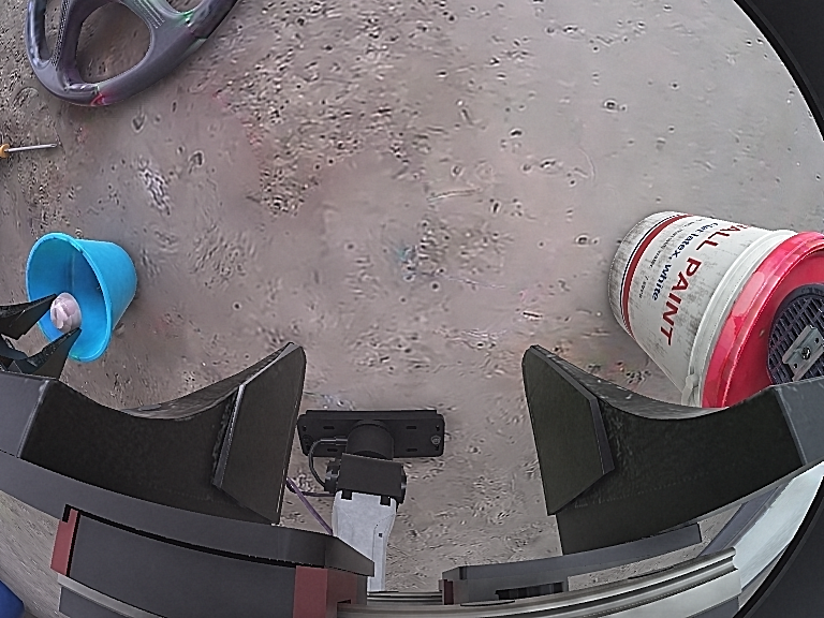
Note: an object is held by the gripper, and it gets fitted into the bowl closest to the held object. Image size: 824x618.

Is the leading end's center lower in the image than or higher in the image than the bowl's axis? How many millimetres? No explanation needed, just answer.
15.6 mm lower

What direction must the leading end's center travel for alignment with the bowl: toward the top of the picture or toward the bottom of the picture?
Up
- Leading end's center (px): (68, 312)
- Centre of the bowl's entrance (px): (71, 296)
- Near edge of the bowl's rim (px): (103, 278)
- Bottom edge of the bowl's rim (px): (95, 347)
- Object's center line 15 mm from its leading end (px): (60, 316)
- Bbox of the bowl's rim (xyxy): [38, 240, 111, 348]
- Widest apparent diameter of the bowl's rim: 113 px
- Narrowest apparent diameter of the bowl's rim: 66 px
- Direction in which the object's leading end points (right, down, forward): [-0.01, -0.29, 0.96]
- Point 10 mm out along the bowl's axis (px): (66, 299)
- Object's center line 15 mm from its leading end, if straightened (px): (61, 317)
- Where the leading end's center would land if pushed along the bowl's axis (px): (75, 308)
